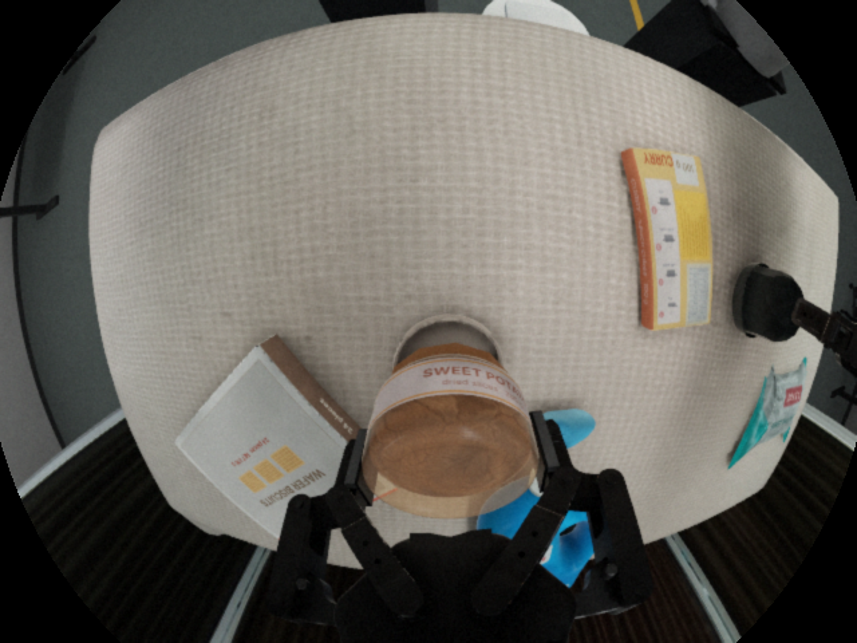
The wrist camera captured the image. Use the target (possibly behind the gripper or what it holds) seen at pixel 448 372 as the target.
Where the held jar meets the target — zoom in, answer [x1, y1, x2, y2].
[240, 270, 540, 570]
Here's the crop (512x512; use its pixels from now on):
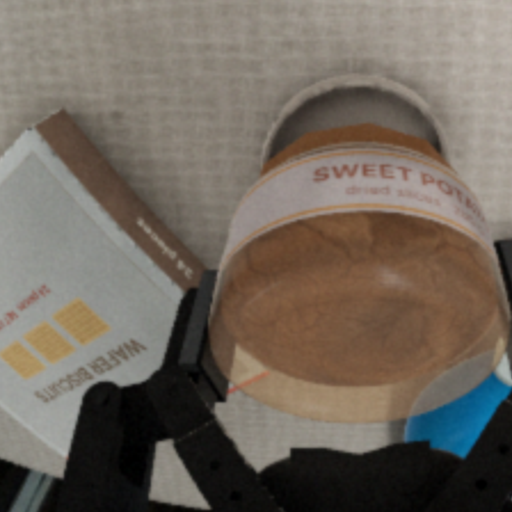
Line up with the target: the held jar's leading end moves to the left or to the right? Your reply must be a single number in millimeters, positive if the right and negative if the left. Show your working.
Leading end at (357, 214), target at (356, 174)
Gap along the axis ≈ 42.0 mm
Pushed straight in, it lands at (355, 167)
Its miss has a component of 0.8 px to the left
Scale that way ≈ 2.34 px/mm
Offset = 0.8 / 2.34 = 0.3 mm
=> +0.3
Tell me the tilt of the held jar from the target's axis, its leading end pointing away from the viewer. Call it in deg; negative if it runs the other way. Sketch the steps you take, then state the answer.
If it were straight, the held jar would be seen about 29° from end-on
It's seen about 42° from end-on
Its back end leans 42 - 29 = 13° away from the viewer, so its leading end points toward the viewer
=> -13
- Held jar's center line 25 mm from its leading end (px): (358, 266)
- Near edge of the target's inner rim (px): (351, 86)
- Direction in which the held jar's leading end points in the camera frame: [0.04, -0.47, 0.88]
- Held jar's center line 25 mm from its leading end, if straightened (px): (359, 252)
